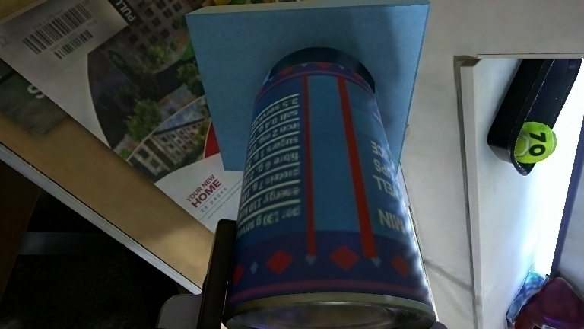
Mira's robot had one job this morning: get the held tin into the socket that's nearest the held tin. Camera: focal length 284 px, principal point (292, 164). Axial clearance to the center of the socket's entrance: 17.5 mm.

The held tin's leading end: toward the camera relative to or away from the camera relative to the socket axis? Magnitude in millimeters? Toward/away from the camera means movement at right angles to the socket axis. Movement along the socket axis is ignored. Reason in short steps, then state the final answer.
Leading end at (313, 115), socket at (317, 108)
Gap along the axis ≈ 17.5 mm
Pushed straight in, it lands at (315, 103)
Its miss has a component of 4.8 px toward the camera
Scale that way ≈ 1.41 px/mm
Offset = 4.8 / 1.41 = 3.4 mm
Answer: Toward, 3.4 mm
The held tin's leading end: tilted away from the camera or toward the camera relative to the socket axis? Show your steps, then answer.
If it were straight, the held tin would be seen about 27° from end-on
It's seen about 42° from end-on
Its back end leans 42 - 27 = 15° away from the camera, so its leading end points toward the camera
Answer: Toward
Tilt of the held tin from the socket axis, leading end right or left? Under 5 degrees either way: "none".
Left
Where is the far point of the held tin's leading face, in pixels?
(305, 154)
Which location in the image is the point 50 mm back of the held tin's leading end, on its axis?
(317, 183)
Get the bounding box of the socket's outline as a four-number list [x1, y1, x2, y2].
[260, 46, 378, 157]
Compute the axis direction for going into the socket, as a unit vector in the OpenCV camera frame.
[0.14, -0.59, 0.79]
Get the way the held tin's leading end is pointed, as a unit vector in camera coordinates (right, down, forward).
[0.01, -0.78, 0.62]
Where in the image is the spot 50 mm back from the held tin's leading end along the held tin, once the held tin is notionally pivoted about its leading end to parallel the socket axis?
(305, 164)
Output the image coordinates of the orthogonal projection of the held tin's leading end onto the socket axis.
(315, 121)
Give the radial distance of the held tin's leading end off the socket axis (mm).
3.8 mm
